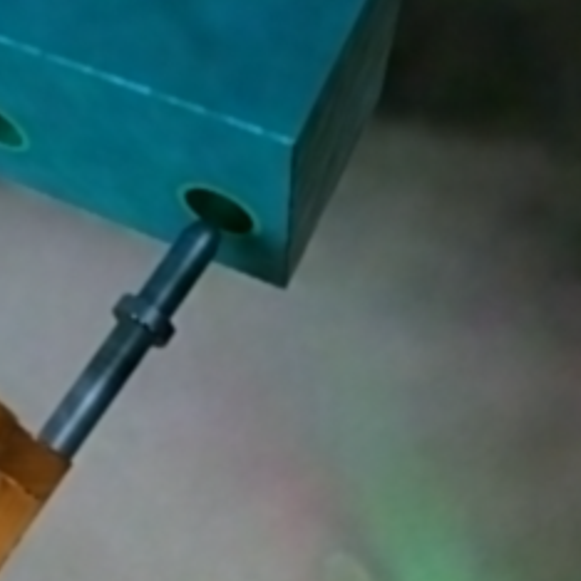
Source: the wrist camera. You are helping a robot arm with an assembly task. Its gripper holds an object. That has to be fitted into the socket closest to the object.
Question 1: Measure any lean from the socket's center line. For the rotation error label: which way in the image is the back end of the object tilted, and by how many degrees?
Left, 8°
